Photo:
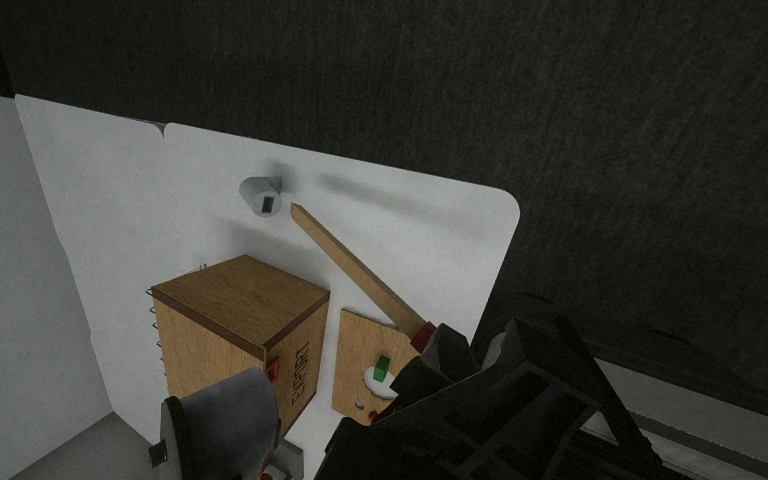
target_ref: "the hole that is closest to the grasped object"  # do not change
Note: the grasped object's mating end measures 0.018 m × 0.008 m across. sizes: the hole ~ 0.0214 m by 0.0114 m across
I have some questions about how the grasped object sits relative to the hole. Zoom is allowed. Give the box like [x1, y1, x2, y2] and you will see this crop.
[230, 140, 340, 250]
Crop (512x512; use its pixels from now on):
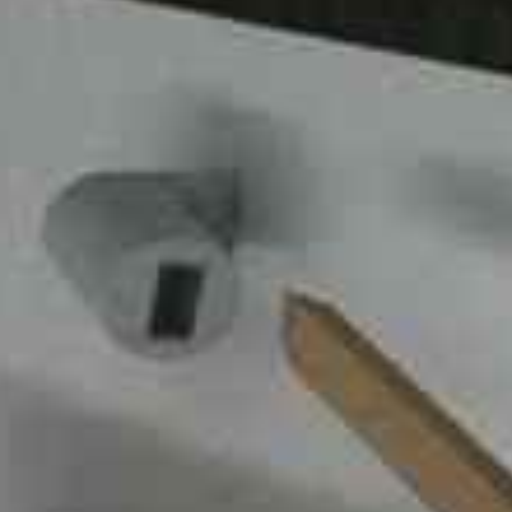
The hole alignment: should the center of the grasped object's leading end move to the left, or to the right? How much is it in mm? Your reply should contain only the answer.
19 mm left
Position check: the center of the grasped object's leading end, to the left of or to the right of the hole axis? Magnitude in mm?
19 mm right
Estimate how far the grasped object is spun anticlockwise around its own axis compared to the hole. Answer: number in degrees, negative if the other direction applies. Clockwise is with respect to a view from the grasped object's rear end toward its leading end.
+5
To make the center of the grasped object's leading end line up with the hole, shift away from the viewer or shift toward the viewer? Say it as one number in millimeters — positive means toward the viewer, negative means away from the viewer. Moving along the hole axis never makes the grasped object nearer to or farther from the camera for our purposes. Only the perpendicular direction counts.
-8
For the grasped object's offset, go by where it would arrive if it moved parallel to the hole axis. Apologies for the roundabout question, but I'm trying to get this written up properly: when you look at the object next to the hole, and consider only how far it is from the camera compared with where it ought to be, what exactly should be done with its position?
Move it farther from the camera
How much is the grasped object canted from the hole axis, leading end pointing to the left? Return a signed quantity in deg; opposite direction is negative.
+1
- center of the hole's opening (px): (176, 302)
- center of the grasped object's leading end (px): (285, 312)
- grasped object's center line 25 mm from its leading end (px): (334, 360)
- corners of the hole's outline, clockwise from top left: (162, 265), (204, 268), (189, 336), (148, 335)
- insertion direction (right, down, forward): [-0.67, -0.55, 0.49]
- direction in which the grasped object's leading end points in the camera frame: [-0.68, -0.54, 0.49]
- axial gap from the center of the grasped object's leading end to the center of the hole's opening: 41 mm
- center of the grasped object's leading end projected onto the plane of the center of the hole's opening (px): (215, 241)
